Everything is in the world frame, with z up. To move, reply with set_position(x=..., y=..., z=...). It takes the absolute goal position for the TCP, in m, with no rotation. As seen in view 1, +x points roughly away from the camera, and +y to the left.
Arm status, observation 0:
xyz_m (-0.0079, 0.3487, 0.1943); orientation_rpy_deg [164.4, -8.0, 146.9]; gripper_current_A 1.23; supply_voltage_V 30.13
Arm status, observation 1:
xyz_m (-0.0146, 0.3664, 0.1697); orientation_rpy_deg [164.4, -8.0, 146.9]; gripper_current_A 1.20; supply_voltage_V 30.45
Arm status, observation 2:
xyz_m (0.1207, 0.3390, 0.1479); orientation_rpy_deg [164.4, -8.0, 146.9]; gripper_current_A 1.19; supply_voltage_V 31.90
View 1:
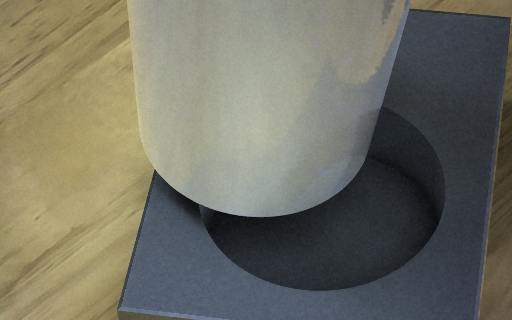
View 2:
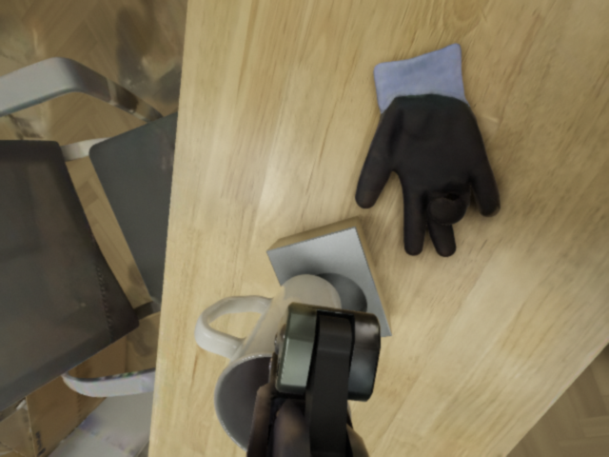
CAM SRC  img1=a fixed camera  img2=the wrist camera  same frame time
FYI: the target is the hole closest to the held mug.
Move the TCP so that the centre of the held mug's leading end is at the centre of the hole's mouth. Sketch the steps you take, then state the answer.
Now at (0.1207, 0.3390, 0.1479)
Move by (-0.0126, -0.0206, -0.0109)
x: 0.1207 - 0.0126 = 0.1081
y: 0.3390 - 0.0206 = 0.3184
z: 0.1479 - 0.0109 = 0.1370
Answer: set_position(x=0.1081, y=0.3184, z=0.1370)
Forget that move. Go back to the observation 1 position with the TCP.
set_position(x=-0.0146, y=0.3664, z=0.1697)
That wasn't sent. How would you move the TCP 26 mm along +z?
set_position(x=0.1207, y=0.3390, z=0.1739)
